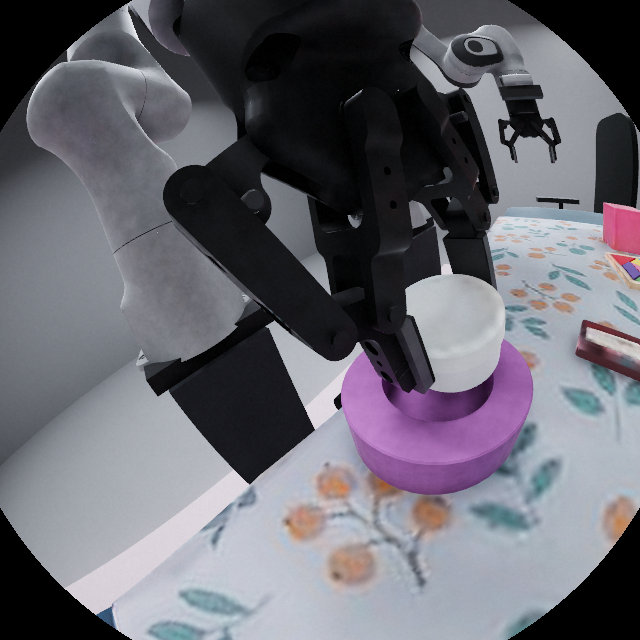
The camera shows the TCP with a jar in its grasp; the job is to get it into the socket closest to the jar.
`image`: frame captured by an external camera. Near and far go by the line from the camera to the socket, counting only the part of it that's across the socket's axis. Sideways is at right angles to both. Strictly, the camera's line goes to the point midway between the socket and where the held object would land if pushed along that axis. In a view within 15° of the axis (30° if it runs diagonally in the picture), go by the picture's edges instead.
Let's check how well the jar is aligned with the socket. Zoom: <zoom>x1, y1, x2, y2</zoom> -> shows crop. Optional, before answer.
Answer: <zoom>300, 220, 540, 460</zoom>
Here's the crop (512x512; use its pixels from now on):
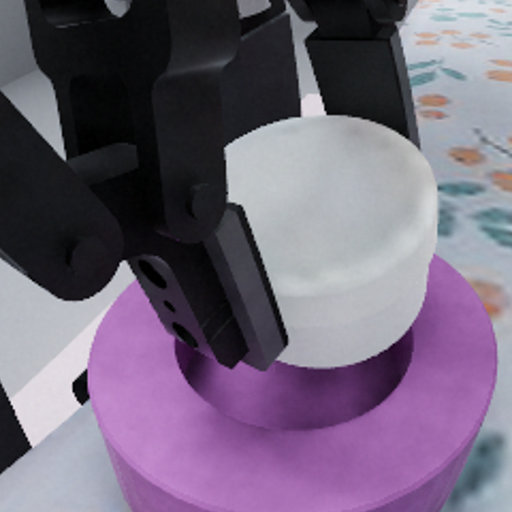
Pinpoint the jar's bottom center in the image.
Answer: (323, 280)
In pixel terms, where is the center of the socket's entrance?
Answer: (293, 329)
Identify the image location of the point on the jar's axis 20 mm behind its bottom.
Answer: (313, 219)
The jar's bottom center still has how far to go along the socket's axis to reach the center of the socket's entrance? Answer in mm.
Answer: 6.9 mm
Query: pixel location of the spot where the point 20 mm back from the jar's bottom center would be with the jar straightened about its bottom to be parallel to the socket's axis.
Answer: (322, 208)
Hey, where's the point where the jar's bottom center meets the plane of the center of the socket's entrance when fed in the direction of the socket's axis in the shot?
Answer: (322, 302)
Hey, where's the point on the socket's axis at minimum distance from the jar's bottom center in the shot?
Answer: (293, 307)
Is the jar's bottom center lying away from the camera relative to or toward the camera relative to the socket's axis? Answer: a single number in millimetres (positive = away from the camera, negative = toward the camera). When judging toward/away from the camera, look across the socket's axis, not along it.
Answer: 9.8
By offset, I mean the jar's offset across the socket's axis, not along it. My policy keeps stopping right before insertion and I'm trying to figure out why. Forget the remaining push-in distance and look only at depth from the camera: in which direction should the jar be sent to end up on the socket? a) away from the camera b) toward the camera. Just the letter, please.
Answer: b
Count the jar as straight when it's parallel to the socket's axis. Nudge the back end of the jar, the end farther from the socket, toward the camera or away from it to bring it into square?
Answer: Away from it
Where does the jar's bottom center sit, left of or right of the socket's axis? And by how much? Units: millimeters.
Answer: 7.3 mm right
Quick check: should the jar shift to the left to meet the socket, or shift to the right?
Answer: It should shift to the left.
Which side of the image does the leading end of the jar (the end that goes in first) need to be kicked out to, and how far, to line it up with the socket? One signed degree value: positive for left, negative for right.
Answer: 7°
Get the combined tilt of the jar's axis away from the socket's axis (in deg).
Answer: 12
